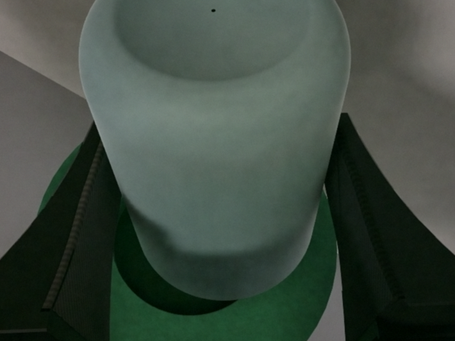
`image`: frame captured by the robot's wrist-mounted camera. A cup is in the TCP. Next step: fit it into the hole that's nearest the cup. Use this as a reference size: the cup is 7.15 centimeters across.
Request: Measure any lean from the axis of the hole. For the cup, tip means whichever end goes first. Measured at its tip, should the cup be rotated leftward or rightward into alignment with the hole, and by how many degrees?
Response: Leftward, 11°

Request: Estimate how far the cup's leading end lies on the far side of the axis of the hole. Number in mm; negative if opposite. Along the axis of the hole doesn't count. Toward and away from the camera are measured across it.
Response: 3.3

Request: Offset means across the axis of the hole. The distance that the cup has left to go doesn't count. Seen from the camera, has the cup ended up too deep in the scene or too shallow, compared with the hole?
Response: Too deep

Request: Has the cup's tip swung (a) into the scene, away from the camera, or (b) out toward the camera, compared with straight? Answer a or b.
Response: b

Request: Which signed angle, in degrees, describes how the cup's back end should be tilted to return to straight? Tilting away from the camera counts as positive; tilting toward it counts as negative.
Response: -7°

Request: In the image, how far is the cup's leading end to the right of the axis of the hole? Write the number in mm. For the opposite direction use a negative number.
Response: 11.2
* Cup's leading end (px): (225, 214)
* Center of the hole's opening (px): (192, 232)
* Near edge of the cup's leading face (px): (197, 297)
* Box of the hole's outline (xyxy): [111, 161, 269, 315]
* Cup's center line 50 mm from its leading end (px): (221, 142)
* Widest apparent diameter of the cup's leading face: 176 px
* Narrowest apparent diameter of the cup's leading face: 157 px
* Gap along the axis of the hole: 30.6 mm
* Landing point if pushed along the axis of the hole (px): (217, 233)
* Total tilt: 13°
